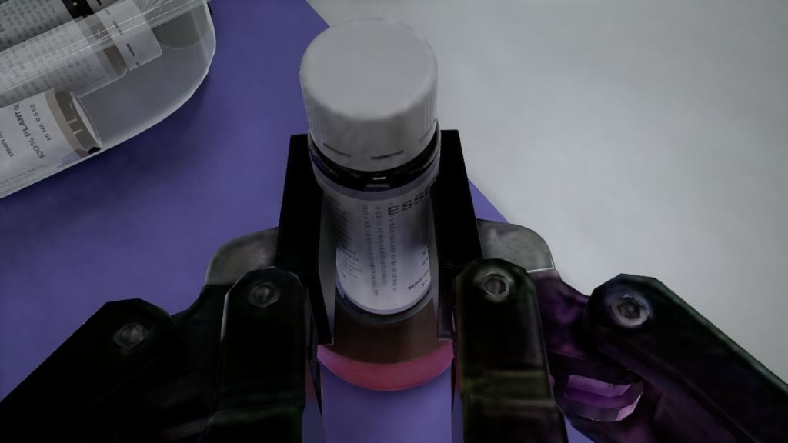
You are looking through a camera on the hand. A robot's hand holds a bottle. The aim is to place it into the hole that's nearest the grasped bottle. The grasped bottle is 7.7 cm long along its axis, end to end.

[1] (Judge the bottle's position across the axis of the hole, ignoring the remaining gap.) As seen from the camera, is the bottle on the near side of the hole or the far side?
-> near
